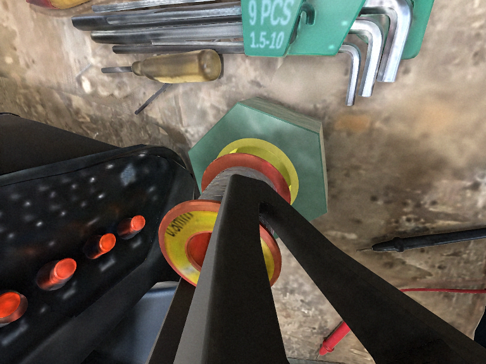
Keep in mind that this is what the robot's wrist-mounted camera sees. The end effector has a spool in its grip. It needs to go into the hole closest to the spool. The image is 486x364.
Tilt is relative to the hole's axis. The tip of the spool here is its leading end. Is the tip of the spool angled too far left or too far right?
Too far left
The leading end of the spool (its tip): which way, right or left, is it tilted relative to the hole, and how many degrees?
Left, 4°
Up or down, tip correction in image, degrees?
Down 6°
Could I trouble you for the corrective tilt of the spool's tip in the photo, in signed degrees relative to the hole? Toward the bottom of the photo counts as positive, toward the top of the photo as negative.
+6°
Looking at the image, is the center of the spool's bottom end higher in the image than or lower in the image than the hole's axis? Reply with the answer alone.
Higher
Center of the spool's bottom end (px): [245, 193]
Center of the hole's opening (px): [253, 181]
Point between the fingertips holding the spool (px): [222, 222]
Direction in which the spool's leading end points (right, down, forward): [0.25, -0.49, 0.83]
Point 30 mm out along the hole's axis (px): [238, 202]
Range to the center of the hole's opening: 15.4 cm
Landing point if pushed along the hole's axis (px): [260, 171]
